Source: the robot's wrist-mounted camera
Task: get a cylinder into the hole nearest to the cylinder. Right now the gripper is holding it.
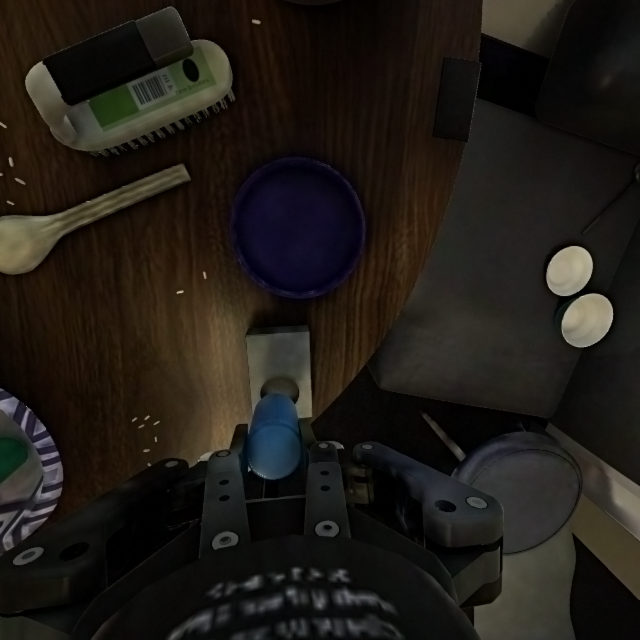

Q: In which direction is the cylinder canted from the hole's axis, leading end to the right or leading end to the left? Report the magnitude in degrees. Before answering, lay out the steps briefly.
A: Leading end at (275, 413)
50 mm back along its center line: (274, 443)
If it were straight, that would be at (273, 462)
The difference has a component of 0.6 px to the right
At about 1.89 px/mm, that's 0.6 / 1.89 = 0.3 mm
Its rear end leans asin(0.3 / 50) = 0° that way
Answer: 0 degrees
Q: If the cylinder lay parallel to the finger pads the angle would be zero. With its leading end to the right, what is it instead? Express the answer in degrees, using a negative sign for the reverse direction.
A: 2
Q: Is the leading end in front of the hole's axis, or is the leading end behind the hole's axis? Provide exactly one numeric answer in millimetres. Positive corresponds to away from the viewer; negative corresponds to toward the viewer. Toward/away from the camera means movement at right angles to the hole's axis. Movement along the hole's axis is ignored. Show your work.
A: Leading end at (275, 413), hole at (279, 393)
Gap along the axis ≈ 25.7 mm
Pushed straight in, it lands at (276, 396)
Its miss has a component of 2.8 px away from the viewer
Scale that way ≈ 1.19 px/mm
Offset = 2.8 / 1.19 = 2.4 mm
Answer: 2.4
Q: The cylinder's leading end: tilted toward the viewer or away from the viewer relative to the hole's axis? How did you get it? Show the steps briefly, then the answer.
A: Leading end at (275, 413)
50 mm back along its center line: (274, 443)
If it were straight, that would be at (273, 462)
The difference has a component of 17.6 px toward the viewer
At about 1.63 px/mm, that's 17.6 / 1.63 = 10.8 mm
Its rear end leans asin(10.8 / 50) = 12° that way, so its leading end points away from the viewer
Answer: away
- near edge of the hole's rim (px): (280, 375)
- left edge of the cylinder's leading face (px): (254, 414)
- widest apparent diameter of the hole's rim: 39 px
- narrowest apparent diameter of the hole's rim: 35 px
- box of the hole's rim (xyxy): [260, 375, 299, 411]
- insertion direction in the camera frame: [-0.11, -0.23, 0.97]
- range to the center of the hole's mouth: 25.1 cm
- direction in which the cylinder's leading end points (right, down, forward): [-0.13, -0.02, 0.99]
